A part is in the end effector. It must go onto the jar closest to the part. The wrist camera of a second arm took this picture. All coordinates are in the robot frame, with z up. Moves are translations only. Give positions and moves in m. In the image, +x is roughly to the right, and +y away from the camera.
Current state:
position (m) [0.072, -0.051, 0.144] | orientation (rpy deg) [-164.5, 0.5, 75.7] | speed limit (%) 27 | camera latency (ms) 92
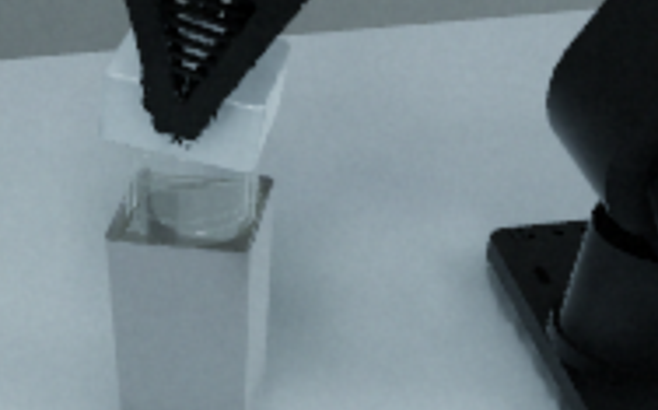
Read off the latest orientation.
[-164.5, 0.5, 75.7]
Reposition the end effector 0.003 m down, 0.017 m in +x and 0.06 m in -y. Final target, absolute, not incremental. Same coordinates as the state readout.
[0.089, -0.111, 0.141]
